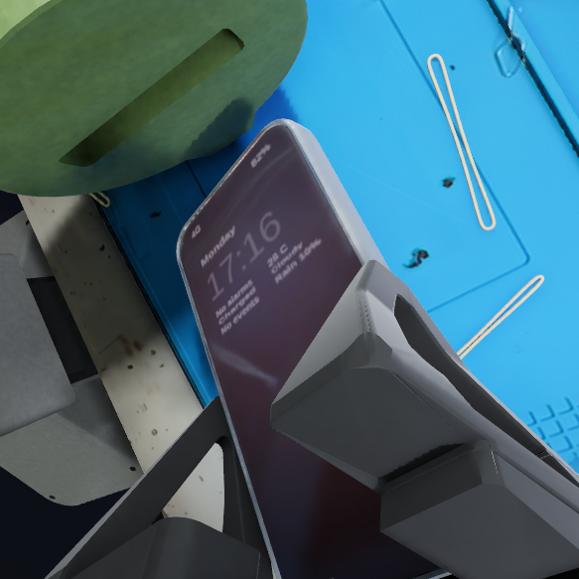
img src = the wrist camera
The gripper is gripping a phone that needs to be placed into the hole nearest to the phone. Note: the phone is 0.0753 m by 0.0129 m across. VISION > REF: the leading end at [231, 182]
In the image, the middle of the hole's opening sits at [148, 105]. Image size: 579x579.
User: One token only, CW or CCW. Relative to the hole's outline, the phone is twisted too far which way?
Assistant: CCW
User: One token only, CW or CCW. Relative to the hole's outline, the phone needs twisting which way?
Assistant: CW
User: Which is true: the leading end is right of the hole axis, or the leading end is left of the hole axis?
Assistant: right
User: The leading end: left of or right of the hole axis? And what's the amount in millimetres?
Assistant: right, 15 mm
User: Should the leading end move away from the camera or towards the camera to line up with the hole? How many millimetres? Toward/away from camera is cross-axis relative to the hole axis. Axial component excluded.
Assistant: towards, 16 mm
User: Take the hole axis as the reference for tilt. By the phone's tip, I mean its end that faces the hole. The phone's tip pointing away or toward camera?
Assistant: away
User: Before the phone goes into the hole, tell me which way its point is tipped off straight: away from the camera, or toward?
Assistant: Away
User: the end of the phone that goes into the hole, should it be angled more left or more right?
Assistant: left
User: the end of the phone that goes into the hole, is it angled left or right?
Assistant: right
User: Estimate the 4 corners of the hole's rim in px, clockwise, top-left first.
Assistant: [55, 161], [226, 25], [247, 45], [87, 168]
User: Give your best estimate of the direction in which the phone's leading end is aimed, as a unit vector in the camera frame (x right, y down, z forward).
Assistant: [-0.32, -0.82, 0.48]
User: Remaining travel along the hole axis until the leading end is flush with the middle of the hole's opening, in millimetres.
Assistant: 34 mm
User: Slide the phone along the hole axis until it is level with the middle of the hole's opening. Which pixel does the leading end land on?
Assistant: [192, 106]
